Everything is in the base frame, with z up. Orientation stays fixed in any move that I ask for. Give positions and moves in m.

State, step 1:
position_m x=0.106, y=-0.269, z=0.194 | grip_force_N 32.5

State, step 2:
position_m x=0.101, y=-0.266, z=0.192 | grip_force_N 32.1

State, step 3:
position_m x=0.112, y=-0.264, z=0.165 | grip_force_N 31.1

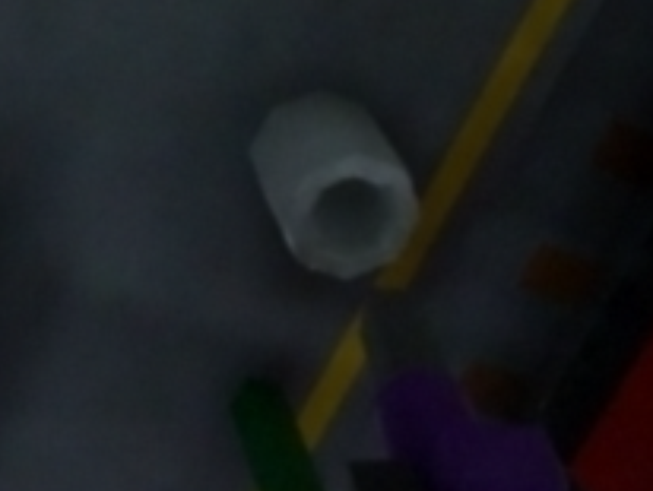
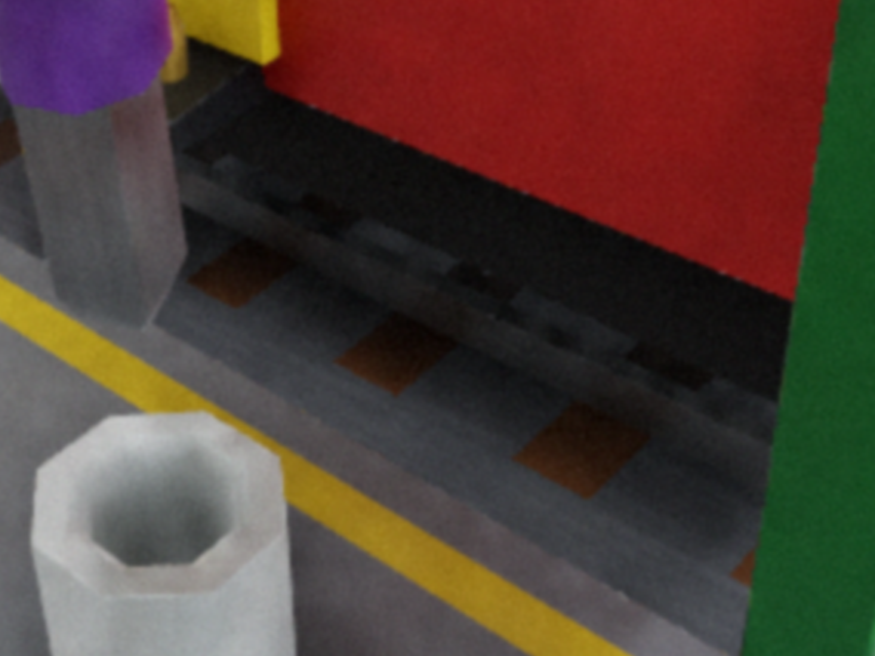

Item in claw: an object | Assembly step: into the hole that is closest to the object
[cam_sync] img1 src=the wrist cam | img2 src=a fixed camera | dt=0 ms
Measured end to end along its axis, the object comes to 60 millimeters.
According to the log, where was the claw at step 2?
x=0.101, y=-0.266, z=0.192
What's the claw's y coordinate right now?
-0.264
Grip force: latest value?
31.1 N
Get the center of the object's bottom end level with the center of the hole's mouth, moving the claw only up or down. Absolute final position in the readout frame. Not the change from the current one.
x=0.112, y=-0.264, z=0.141
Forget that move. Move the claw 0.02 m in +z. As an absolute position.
x=0.112, y=-0.264, z=0.185
